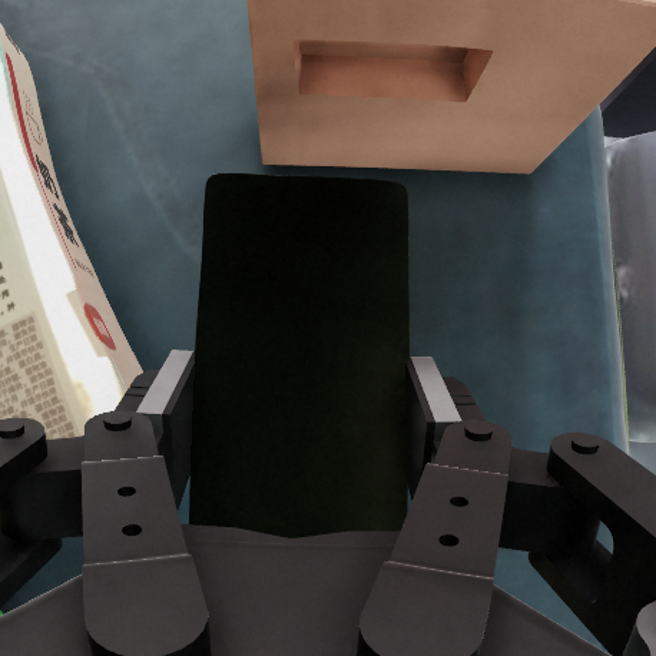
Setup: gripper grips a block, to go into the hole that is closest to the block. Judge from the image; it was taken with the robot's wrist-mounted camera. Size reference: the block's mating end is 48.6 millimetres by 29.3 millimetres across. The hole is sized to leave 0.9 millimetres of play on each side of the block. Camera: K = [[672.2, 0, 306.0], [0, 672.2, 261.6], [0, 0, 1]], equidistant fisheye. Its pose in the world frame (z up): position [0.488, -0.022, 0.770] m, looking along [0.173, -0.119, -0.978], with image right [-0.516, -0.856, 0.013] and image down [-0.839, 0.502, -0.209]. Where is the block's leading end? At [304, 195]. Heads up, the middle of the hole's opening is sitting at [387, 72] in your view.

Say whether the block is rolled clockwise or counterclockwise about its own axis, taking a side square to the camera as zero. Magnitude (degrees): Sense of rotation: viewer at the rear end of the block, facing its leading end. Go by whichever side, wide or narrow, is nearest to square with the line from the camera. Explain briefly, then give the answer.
Across its leading end, its midline runs from [213, 190] to [393, 200]
Square to the camera, that would run from [213, 192] to [394, 198]
So it's rolled about 4° clockwise
Final answer: Clockwise, 4 deg
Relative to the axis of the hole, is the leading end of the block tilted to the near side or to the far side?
Far side
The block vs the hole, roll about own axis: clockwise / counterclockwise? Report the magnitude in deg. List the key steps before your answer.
Across its leading end, its midline runs from [213, 190] to [393, 200]
Matched to the hole, that would run from [213, 192] to [394, 198]
So it's rolled about 3° clockwise
Final answer: Clockwise, 3 deg
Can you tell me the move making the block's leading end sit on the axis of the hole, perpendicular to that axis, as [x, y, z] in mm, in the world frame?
[-11.4, -18.2, 6.4]
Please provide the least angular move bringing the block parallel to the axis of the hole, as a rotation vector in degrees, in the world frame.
[-1, -2, 1]
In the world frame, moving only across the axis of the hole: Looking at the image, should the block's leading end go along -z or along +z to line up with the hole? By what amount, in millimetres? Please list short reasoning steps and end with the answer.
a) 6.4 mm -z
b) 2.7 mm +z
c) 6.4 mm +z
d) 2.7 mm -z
Move right ≈ 21.9 mm, along [-0.53, -0.85, 0.07]
Move to the far side ≈ -4.9 mm, along [-0.04, -0.06, -1.00]
z: 21.9 × 0.07 + -4.9 × -1.0 = 6.4 mm
Final answer: c
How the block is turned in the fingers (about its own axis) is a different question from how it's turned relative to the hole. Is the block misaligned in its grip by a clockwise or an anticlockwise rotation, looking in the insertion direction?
Clockwise
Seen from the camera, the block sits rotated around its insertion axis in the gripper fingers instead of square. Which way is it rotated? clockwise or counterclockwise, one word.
clockwise
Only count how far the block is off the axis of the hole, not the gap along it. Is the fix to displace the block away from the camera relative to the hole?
No
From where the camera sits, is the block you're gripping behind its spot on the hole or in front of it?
Behind
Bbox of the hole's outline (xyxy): [292, 38, 495, 102]
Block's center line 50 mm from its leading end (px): [298, 392]
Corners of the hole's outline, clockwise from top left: [293, 38], [495, 50], [465, 102], [292, 94]
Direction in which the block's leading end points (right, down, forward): [0.03, -0.97, 0.25]
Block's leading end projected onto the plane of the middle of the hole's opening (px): [306, 81]
